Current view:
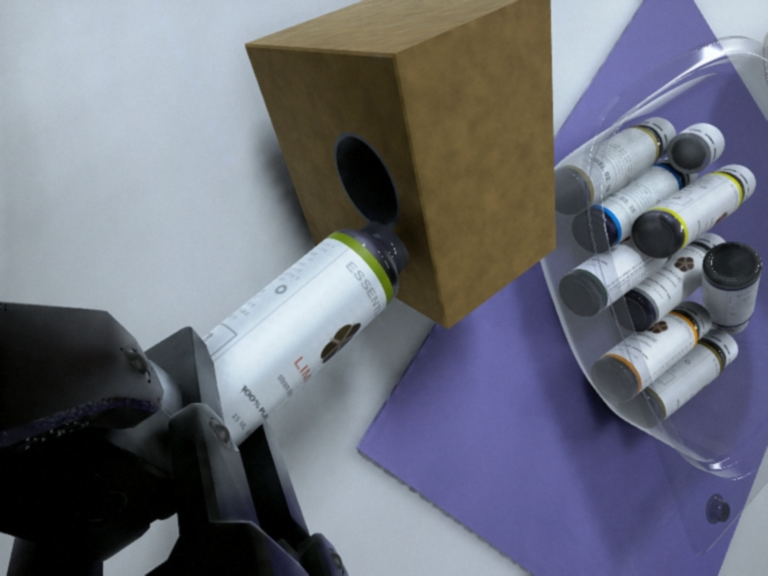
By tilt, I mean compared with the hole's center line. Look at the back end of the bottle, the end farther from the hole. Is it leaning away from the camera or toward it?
Toward it

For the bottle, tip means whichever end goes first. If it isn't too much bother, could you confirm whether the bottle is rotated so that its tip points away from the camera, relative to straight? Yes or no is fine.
Yes

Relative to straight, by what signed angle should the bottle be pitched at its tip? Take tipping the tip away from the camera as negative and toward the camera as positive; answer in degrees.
+2°

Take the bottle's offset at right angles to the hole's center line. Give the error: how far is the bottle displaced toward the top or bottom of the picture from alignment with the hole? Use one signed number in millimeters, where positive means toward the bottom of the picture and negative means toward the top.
+17.7 mm

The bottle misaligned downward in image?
Yes

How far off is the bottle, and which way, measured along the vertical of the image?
17.7 mm toward the bottom

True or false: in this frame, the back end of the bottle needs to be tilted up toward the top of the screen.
True

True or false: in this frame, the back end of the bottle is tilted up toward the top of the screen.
False

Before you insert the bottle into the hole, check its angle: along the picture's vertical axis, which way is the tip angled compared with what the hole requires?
Up

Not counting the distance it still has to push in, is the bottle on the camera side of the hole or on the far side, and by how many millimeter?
On the camera side, 4.5 mm.

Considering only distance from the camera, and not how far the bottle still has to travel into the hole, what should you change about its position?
Move it farther from the camera

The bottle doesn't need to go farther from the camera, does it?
Yes, it does.
